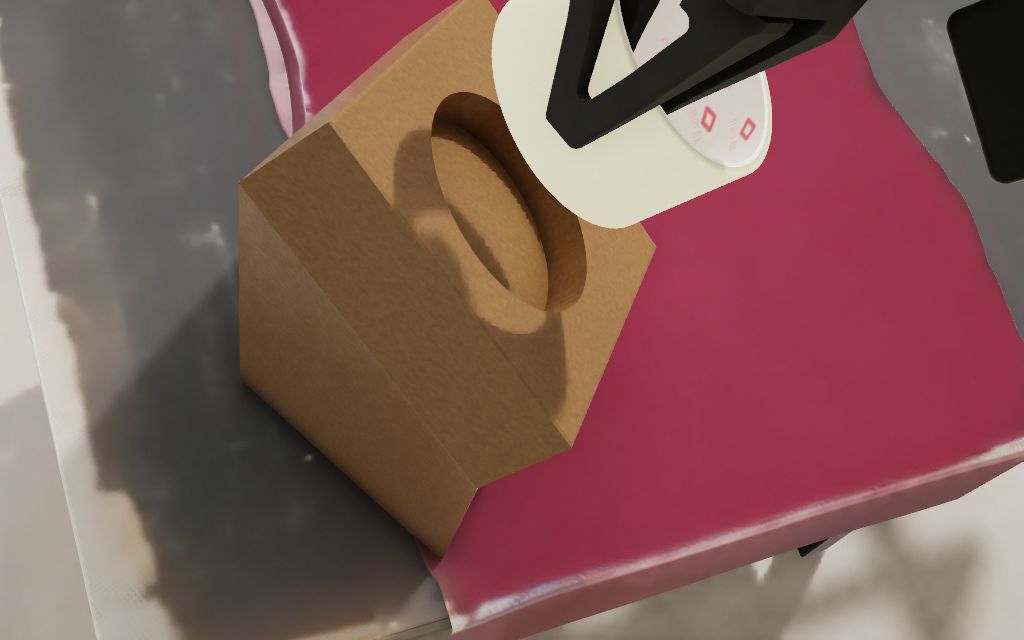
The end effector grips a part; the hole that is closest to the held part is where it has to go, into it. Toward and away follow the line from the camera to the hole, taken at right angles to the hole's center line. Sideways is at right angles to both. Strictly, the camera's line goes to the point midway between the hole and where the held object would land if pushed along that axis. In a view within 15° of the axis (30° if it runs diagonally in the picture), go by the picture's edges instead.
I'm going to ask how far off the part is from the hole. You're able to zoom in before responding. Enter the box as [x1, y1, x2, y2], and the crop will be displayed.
[210, 0, 700, 490]
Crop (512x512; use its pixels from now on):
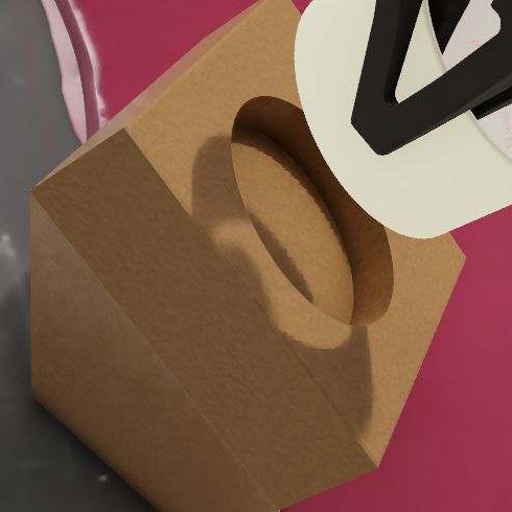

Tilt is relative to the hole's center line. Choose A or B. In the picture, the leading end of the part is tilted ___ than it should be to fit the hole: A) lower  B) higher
B

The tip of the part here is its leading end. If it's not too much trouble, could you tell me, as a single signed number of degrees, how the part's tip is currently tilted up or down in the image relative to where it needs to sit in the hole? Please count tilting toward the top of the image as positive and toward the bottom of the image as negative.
+3°
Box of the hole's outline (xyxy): [231, 96, 393, 325]

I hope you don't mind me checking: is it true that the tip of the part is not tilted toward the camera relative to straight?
Yes
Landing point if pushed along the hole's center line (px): [272, 181]

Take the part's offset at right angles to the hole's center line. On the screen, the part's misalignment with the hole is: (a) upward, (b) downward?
(a) upward

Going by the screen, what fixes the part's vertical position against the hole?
Bring it lower

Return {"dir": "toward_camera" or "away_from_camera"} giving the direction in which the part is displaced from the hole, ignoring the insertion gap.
{"dir": "toward_camera"}

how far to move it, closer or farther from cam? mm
farther, 18.4 mm
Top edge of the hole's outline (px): [252, 97]
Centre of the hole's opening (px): [317, 209]
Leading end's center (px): [386, 114]
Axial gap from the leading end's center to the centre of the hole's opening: 48.3 mm
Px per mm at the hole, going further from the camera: 1.3
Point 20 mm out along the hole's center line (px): [362, 184]
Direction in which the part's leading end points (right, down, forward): [-0.72, 0.29, 0.62]
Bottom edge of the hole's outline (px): [380, 319]
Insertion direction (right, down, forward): [-0.77, 0.39, 0.50]
